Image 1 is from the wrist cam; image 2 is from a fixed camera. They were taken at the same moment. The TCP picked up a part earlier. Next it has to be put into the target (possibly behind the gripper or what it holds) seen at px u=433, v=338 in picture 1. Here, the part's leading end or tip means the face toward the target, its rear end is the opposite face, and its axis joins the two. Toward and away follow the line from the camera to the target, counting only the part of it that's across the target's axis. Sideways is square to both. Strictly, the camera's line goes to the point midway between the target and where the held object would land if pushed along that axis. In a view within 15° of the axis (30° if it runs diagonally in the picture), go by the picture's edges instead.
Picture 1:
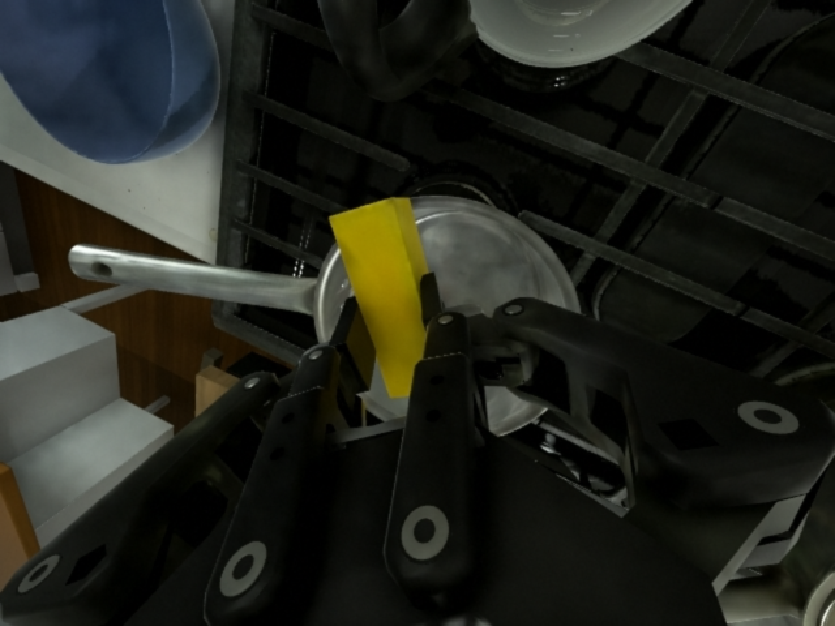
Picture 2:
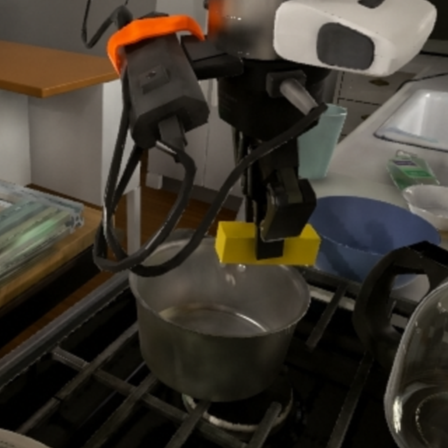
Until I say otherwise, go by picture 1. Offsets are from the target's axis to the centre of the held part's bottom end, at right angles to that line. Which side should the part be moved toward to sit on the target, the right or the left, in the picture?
right
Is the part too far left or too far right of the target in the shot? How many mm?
Left, 24.3 mm
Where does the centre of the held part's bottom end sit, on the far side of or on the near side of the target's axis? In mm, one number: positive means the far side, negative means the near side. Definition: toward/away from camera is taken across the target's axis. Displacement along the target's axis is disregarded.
-28.1
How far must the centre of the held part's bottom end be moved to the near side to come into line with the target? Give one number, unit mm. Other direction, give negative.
-28.1
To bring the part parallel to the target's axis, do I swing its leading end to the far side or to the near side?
Near side
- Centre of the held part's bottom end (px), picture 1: (406, 292)
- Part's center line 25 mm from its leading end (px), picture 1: (391, 309)
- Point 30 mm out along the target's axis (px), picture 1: (422, 365)
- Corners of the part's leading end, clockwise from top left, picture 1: (355, 213), (409, 196), (452, 362), (404, 369)
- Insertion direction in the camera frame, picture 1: [0.24, -0.38, 0.89]
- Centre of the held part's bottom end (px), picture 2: (263, 256)
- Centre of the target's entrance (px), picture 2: (217, 280)
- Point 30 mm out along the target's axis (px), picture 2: (221, 250)
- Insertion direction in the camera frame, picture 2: [-0.04, 0.91, 0.41]
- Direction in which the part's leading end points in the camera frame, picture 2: [-0.08, 0.89, 0.44]
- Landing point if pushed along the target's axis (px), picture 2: (259, 280)
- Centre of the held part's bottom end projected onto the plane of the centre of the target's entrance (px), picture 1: (418, 277)
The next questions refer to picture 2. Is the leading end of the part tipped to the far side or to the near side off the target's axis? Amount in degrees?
Far side, 2 degrees
